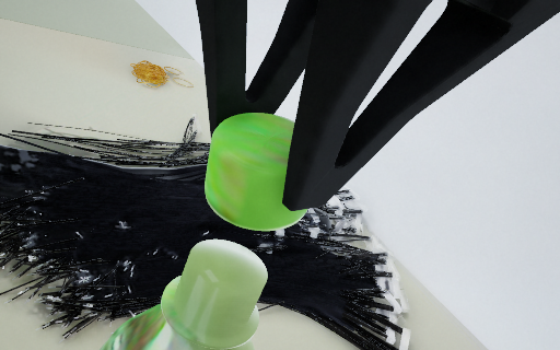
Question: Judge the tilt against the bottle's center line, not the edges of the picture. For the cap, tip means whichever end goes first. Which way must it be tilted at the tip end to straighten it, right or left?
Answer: left
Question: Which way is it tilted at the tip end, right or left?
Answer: right
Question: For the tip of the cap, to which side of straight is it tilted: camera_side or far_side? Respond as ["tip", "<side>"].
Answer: ["tip", "far_side"]
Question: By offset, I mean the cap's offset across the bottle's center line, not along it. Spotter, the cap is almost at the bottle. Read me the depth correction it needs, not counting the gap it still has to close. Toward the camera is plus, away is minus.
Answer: +3.8 mm
